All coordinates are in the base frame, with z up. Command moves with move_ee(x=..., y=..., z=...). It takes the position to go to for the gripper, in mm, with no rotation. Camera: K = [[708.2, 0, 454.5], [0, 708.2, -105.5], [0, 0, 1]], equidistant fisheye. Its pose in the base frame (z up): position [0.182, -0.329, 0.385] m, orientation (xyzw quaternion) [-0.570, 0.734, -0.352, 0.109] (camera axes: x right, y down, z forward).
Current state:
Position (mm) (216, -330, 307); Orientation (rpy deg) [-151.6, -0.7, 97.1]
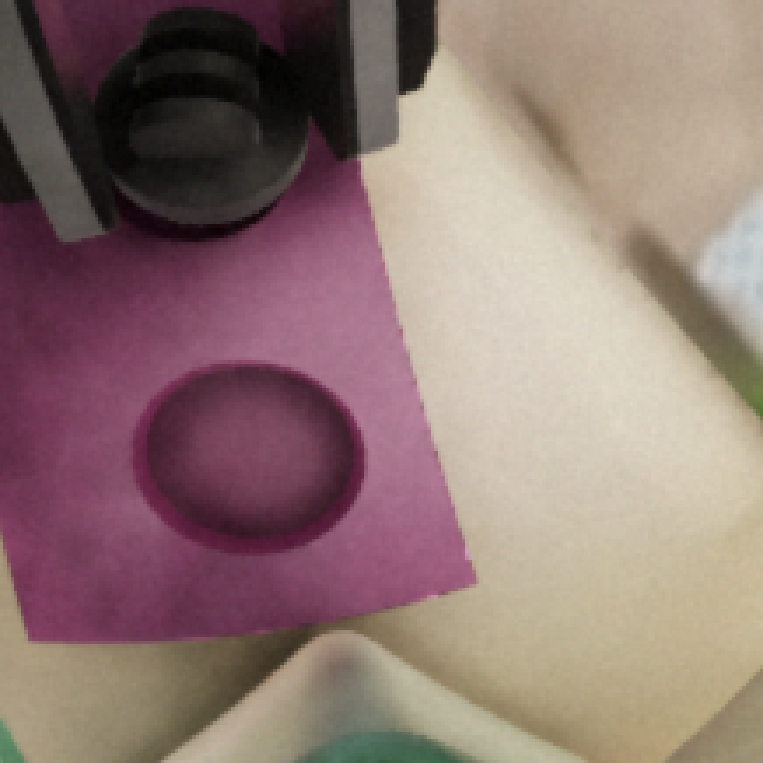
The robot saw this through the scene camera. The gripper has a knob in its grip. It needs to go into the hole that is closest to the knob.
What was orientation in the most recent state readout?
[-151.6, -0.7, 97.1]

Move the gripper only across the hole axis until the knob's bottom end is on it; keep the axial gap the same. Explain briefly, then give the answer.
Now at (216, -330, 307)
Move by (1, 2, 0)
x: 216 + 1 = 217
y: -330 + 2 = -328
z: 307 + 0 = 307
Answer: move_ee(x=217, y=-328, z=307)

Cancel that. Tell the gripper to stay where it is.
move_ee(x=216, y=-330, z=307)
